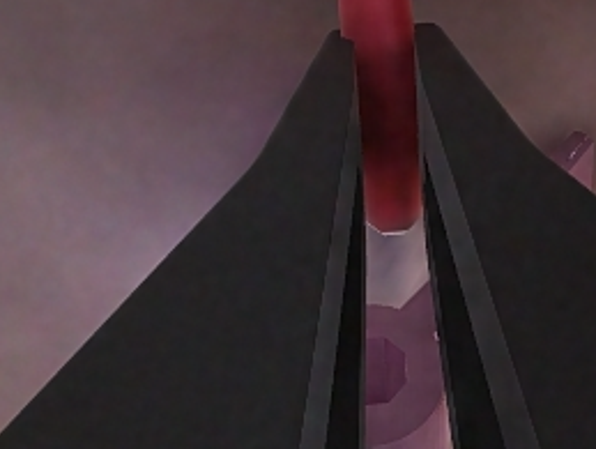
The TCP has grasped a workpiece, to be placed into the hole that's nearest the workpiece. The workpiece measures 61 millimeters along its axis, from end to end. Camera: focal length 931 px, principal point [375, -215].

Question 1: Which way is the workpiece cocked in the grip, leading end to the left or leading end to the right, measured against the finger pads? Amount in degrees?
1° right
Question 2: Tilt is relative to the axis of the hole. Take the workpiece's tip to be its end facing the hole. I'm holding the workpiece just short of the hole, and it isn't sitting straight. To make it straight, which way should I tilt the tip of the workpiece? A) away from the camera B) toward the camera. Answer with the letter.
B
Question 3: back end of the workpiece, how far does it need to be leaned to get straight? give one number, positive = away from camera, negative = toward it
+2°
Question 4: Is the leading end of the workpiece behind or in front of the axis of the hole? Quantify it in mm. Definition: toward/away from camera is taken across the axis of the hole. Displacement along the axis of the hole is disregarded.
3.1 mm in front
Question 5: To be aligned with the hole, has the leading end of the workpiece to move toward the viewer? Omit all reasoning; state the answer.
no
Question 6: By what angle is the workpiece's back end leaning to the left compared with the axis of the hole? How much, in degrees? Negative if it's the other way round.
1
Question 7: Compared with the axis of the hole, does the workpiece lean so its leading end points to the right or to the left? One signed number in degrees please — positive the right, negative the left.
1
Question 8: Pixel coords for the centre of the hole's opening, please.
[371, 370]
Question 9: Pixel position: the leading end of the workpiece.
[393, 223]
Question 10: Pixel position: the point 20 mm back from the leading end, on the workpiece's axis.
[386, 105]
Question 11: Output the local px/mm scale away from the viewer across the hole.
6.5
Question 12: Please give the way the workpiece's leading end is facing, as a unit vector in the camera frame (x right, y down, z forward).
[0.05, 0.91, 0.40]
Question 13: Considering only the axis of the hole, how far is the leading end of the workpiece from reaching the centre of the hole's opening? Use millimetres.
31.1 mm
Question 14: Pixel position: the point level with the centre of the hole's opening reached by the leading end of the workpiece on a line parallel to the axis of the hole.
[401, 388]
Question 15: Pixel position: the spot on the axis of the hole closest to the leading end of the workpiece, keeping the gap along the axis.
[361, 207]
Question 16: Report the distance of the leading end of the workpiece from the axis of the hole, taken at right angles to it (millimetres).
5.1
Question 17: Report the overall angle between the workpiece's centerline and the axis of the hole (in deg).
2
